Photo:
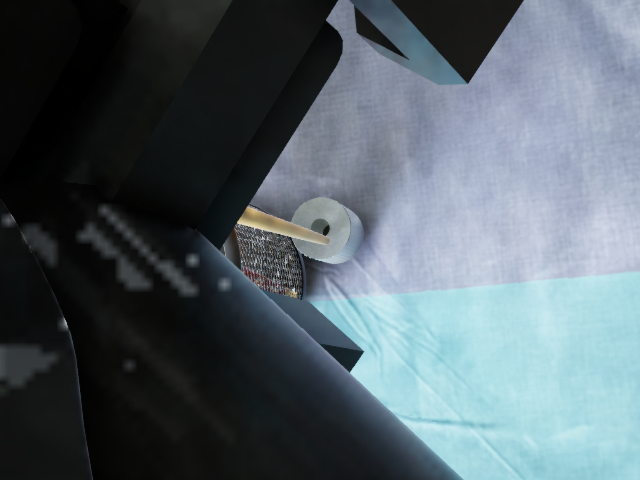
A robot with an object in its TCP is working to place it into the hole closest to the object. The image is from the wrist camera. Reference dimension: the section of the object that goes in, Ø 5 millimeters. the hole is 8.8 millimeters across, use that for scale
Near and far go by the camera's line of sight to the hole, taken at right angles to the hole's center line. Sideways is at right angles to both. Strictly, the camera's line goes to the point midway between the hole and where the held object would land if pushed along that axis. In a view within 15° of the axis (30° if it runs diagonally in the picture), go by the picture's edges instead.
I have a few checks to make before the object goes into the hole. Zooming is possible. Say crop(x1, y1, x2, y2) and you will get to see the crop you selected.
crop(280, 200, 380, 300)
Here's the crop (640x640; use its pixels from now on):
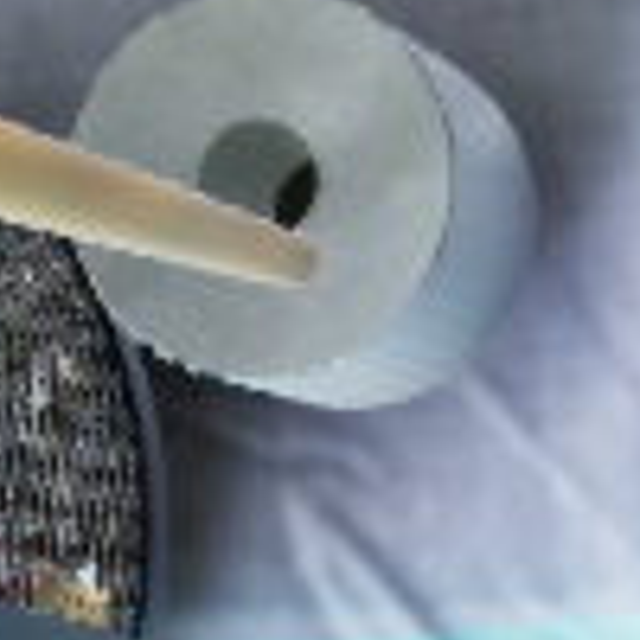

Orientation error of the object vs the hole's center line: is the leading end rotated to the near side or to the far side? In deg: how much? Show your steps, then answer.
If it were straight, the object would be seen about 15° from end-on
It's seen about 26° from end-on
Its rear end leans 26 - 15 = 11° to the far side, so its leading end points to the near side
Answer: Near side, 11 deg

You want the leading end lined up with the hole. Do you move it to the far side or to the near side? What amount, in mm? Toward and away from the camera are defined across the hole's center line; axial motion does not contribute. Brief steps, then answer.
Leading end at [298, 262], hole at [257, 180]
Gap along the axis ≈ 4.9 mm
Pushed straight in, it lands at [315, 268]
Its miss has a component of 87.2 px to the near side
Scale that way ≈ 13.58 px/mm
Offset = 87.2 / 13.58 = 6.4 mm
Answer: Far side, 6.4 mm

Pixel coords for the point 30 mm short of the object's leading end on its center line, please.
[100, 200]

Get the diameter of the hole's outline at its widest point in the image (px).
125 px

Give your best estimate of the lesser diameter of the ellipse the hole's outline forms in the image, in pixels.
120 px

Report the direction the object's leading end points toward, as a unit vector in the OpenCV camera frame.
[0.43, 0.13, 0.89]
